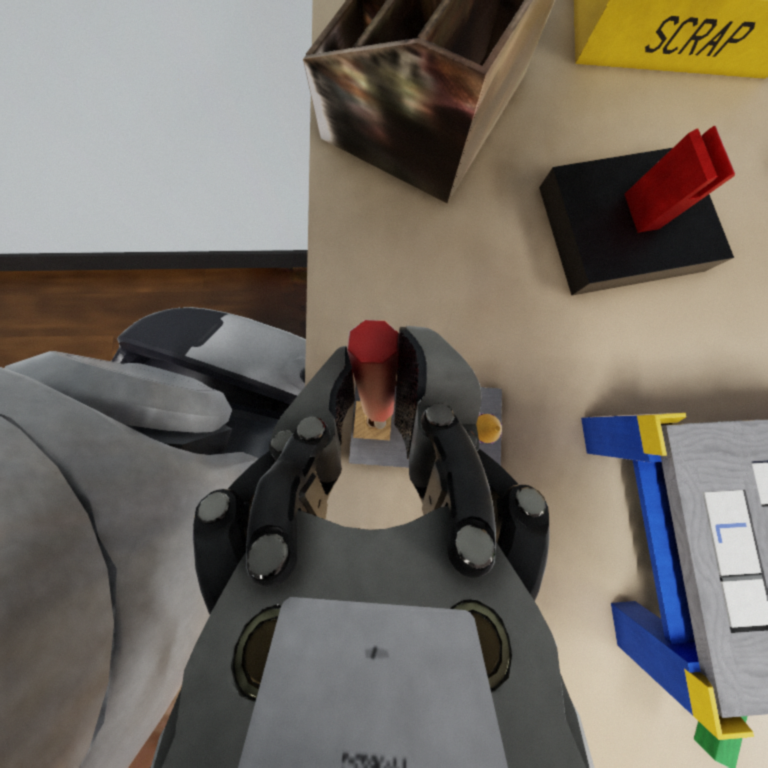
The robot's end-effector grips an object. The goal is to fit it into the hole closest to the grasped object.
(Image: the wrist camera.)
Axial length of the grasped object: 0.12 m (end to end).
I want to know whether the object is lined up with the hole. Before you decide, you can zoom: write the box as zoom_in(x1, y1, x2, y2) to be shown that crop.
zoom_in(320, 370, 420, 470)
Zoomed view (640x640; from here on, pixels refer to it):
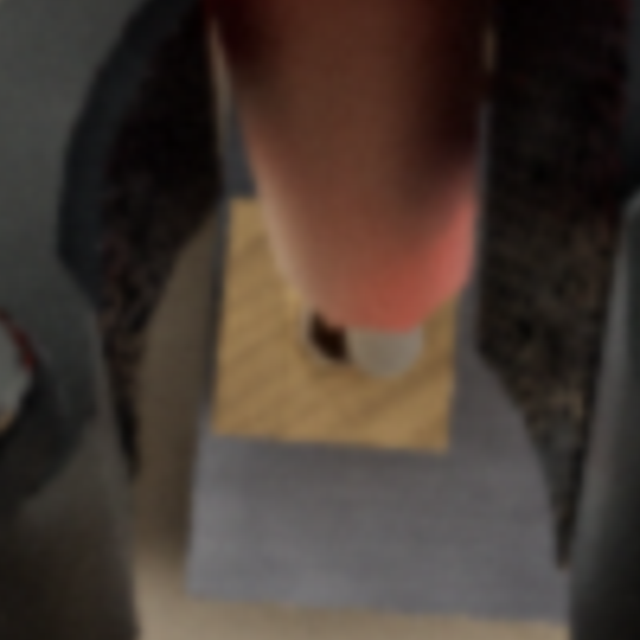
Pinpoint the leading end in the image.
[384, 342]
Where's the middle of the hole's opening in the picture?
[338, 323]
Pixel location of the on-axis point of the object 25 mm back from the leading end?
[379, 283]
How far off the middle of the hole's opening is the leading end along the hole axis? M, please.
Unclear from nearly end-on: roughly 0.0060 to 0.0310 m. A look from the side would settle it.
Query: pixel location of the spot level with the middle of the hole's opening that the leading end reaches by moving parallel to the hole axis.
[384, 343]
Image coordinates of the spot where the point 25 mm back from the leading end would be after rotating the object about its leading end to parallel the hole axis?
[383, 341]
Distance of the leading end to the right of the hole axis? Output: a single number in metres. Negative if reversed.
0.0059
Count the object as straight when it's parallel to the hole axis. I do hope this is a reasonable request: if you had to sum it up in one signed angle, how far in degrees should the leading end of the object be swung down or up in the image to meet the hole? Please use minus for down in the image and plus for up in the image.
+14°
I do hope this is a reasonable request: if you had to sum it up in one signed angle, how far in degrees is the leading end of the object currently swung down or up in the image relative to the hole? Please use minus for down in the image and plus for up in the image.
-14°
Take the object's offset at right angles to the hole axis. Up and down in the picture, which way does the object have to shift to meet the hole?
Up
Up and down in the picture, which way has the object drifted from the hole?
Down
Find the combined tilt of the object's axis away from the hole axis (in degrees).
14
